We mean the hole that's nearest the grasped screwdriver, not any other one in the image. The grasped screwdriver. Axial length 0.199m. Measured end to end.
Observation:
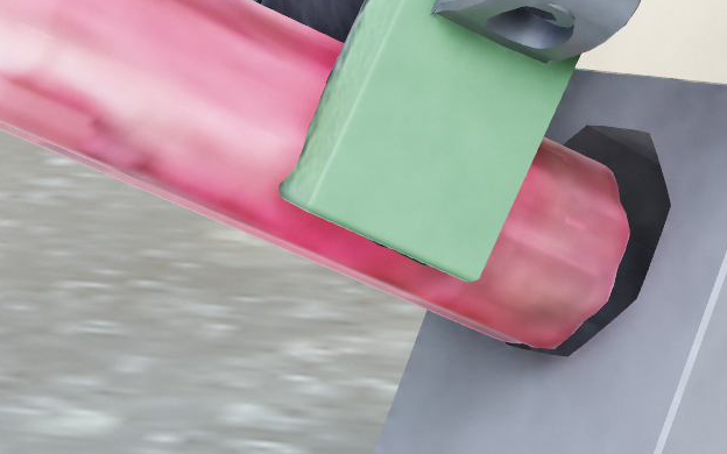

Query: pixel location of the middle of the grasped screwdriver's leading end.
(570, 261)
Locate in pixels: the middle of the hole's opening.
(577, 239)
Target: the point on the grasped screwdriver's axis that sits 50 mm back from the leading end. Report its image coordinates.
(233, 112)
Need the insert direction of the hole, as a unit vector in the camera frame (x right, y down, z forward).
[0.71, 0.38, 0.59]
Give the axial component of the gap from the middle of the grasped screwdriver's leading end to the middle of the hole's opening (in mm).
2.0 mm
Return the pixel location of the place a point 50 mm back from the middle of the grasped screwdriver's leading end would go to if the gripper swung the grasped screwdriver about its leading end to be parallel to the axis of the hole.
(244, 96)
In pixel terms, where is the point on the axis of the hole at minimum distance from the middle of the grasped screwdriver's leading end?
(565, 233)
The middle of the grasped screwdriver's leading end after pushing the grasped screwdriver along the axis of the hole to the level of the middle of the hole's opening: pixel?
(582, 267)
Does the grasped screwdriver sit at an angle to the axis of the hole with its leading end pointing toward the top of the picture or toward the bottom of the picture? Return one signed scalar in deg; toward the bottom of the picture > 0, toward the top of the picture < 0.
-2.4
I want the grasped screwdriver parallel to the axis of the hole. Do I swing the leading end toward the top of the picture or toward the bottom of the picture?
down
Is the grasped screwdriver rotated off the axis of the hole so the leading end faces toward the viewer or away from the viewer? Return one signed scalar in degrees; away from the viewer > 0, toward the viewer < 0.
-0.6
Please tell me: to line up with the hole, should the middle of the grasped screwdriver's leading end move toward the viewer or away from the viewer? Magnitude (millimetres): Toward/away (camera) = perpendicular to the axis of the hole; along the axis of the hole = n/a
away, 3.2 mm
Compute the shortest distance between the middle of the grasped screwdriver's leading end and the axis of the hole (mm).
4.2 mm
